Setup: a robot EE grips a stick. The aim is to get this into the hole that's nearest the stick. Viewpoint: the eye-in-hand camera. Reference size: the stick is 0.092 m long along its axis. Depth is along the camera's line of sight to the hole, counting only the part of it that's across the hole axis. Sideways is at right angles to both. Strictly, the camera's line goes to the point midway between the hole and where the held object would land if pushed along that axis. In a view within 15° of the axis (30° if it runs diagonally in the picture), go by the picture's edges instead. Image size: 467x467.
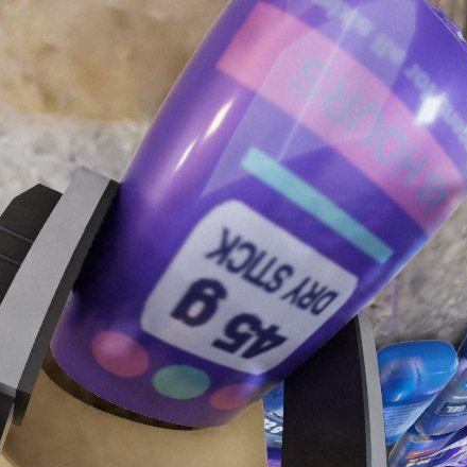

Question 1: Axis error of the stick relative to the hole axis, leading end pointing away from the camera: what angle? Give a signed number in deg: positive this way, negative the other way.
-5

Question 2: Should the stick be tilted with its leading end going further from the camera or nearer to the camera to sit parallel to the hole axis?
Further

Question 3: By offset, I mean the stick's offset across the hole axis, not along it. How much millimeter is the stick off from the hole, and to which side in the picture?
3 mm to the right

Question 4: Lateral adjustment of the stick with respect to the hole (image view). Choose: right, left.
Left

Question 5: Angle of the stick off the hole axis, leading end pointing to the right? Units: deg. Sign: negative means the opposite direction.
0

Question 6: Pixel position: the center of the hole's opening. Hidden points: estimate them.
(139, 369)

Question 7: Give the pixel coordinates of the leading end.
(153, 368)

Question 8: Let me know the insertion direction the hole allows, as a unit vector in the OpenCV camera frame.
[-0.46, 0.61, 0.64]

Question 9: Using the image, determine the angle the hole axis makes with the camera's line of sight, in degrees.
37°

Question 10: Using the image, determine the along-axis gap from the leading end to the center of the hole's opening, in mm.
4 mm

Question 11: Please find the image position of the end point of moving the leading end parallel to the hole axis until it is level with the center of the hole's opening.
(146, 375)

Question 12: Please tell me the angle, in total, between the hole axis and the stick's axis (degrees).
5°
